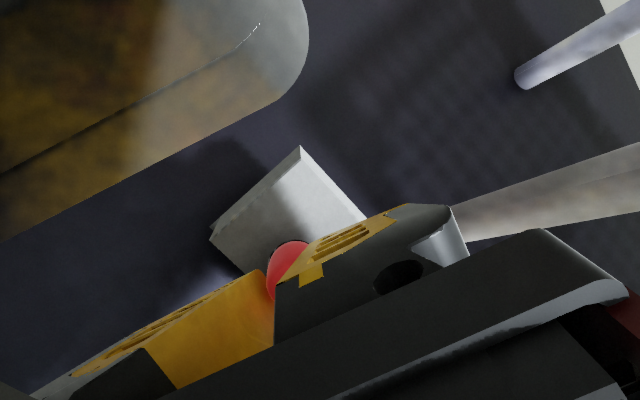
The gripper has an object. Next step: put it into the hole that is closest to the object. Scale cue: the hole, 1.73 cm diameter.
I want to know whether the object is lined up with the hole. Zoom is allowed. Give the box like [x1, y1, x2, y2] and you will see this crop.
[230, 190, 350, 310]
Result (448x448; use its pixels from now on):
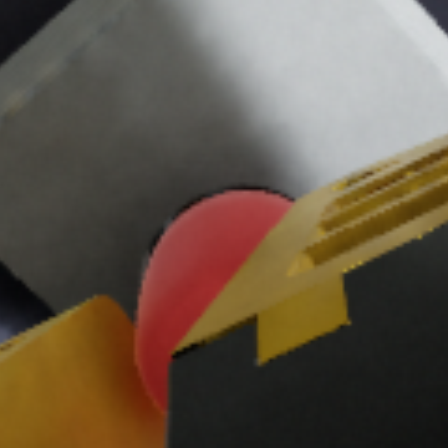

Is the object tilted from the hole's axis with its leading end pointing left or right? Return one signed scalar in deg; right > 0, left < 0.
3

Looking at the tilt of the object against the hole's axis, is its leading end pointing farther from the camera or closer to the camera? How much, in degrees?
farther, 3 degrees

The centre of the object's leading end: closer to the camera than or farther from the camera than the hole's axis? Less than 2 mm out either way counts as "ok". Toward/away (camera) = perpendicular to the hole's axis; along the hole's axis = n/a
closer

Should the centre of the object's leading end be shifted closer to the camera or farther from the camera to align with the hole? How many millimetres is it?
farther, 4 mm

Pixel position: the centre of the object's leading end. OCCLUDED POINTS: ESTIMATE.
(248, 283)

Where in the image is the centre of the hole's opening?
(243, 280)

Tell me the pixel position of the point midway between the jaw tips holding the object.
(236, 310)

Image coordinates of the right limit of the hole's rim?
(345, 277)

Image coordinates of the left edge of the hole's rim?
(140, 283)

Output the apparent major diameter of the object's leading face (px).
202 px

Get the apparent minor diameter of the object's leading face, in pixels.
188 px

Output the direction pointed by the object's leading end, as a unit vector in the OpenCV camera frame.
[-0.01, -0.23, 0.97]

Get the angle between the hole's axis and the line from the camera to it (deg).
25 degrees

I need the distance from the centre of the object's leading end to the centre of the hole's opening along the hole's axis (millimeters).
10 mm

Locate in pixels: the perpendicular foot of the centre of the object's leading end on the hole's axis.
(244, 334)

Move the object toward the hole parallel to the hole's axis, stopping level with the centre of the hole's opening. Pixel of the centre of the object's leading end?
(247, 233)
